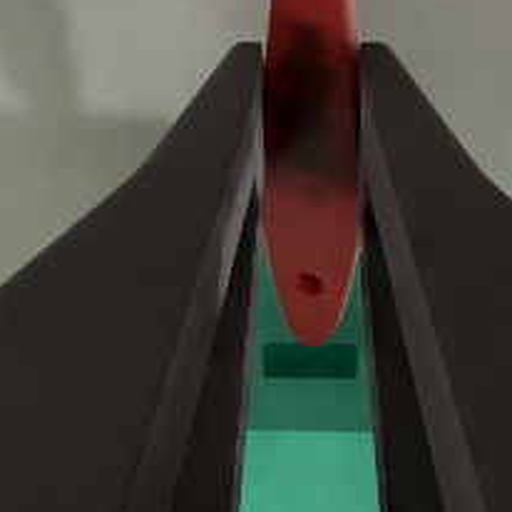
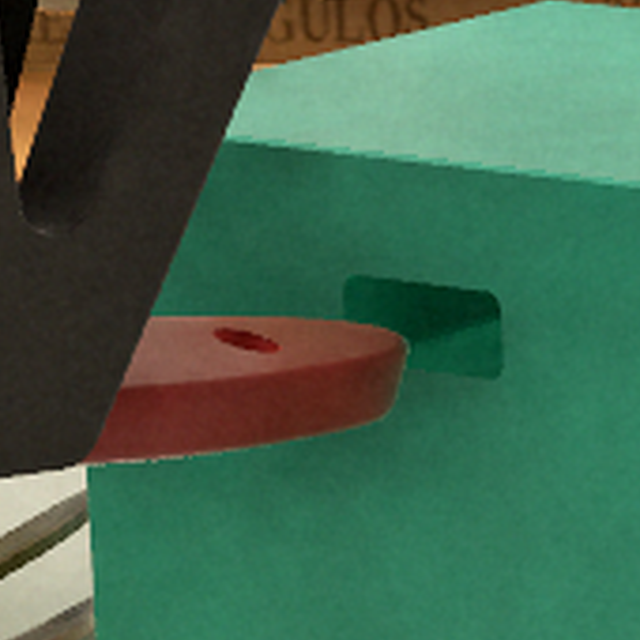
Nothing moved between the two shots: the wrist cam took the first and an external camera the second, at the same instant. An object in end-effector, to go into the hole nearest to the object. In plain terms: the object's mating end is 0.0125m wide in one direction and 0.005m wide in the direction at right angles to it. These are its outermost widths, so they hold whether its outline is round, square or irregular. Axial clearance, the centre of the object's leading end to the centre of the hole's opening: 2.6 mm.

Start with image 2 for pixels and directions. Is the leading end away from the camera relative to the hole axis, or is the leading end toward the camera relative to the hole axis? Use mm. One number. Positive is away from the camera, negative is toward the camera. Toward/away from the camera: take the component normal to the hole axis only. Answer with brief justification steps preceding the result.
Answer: Image 2: leading end at (391, 368), hole at (422, 326)
Image 1: leading end at (313, 333), hole at (309, 360)
Let g be the gap along the axis, d the offset away from image 2's camera, and s the offset downward in image 2
s ≈ 2.0 mm
In image 2 it looks 2.6 mm out along the axis: 0.68 g + 0.73 d = 2.6
In image 1 it looks 0.4 mm across the axis (right is positive): 0.95 d - 0.31 s = 0.4
Solving: g = 2.7 mm, d = 1.1 mm
=> 1.1

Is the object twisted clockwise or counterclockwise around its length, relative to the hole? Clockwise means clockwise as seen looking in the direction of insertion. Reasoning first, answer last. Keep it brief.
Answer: Across its leading end, its midline runs from (382, 406) to (401, 330)
Matched to the hole, that would run from (390, 408) to (393, 328)
So it's rolled about 14° clockwise
=> Clockwise

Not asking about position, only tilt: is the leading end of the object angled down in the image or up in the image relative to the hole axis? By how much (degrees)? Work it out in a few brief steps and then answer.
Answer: Leading end at (391, 368)
20 mm back along its center line: (177, 383)
If it were straight, that would be at (175, 430)
The difference has a component of 44.3 px up in the image
At about 16.48 px/mm, that's 44.3 / 16.48 = 2.7 mm
Its tail end leans asin(2.7 / 20) = 8° that way, so its leading end points down in the image
=> Down, 8°

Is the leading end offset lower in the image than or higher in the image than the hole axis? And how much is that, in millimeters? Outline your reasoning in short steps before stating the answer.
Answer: Leading end at (391, 368), hole at (422, 326)
Gap along the axis ≈ 2.6 mm
Pushed straight in, it lands at (418, 360)
Its miss has a component of 31.7 px down in the image
Scale that way ≈ 15.95 px/mm
Offset = 31.7 / 15.95 = 2.0 mm
=> Lower, 2.0 mm

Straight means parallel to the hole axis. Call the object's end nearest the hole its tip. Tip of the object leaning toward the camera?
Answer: No

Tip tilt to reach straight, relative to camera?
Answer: 3° toward the camera.

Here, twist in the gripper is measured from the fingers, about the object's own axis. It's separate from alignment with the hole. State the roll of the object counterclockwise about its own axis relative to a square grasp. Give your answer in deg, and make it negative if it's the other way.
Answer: -14
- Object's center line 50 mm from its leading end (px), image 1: (311, 64)
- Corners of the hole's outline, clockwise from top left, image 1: (262, 342), (357, 343), (359, 379), (260, 377)
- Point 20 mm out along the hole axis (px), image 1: (310, 250)
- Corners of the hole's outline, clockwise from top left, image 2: (342, 272), (500, 293), (504, 381), (346, 359)
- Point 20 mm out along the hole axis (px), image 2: (207, 387)
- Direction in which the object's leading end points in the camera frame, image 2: [0.62, -0.04, 0.78]
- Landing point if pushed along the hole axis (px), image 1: (313, 346)
